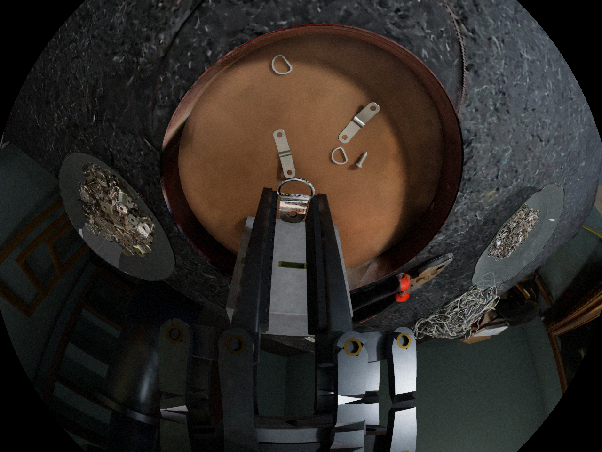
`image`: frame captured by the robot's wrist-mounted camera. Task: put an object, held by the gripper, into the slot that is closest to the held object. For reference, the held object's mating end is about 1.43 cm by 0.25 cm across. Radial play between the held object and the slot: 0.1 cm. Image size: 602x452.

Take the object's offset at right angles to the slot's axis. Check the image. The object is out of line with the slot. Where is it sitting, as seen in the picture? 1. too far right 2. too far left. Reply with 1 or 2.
2

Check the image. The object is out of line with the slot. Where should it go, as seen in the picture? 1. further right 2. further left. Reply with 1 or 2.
1

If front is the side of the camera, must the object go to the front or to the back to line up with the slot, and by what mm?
To the back, 4 mm.

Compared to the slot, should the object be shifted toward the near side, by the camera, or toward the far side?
Toward the far side, 4 mm.

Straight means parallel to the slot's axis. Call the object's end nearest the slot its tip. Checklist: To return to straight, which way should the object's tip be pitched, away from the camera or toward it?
The tip should be pitched 7° toward the camera.
